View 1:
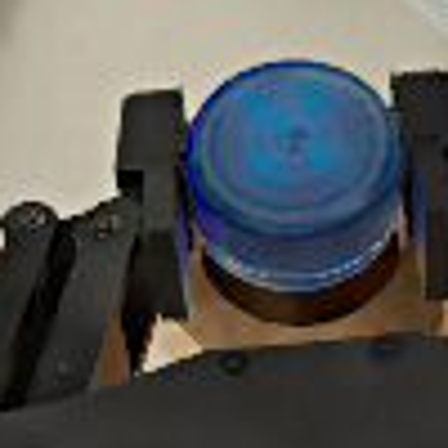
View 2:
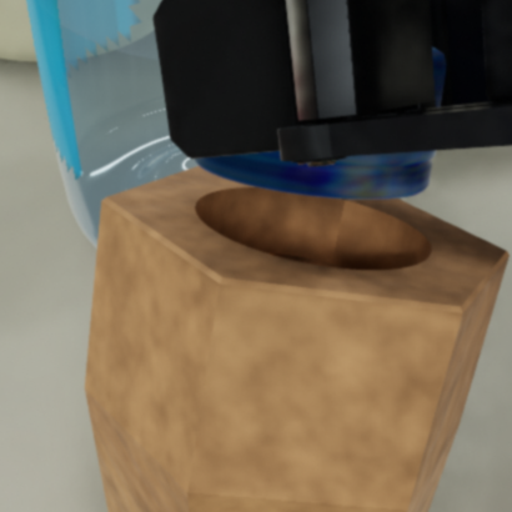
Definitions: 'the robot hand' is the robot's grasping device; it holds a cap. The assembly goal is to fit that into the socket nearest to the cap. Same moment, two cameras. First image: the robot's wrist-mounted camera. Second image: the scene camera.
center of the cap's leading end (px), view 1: (295, 201)
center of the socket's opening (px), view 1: (300, 230)
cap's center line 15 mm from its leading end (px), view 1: (292, 147)
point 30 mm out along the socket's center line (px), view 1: (294, 138)
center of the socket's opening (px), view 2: (314, 224)
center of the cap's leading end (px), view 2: (310, 171)
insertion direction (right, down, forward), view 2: [-0.17, 0.88, 0.45]
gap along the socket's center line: 6.9 mm
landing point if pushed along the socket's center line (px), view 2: (301, 221)
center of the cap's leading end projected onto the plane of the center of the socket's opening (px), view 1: (296, 220)

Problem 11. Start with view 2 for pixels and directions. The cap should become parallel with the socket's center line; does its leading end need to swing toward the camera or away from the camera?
away

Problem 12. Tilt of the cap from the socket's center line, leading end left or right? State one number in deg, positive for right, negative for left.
4
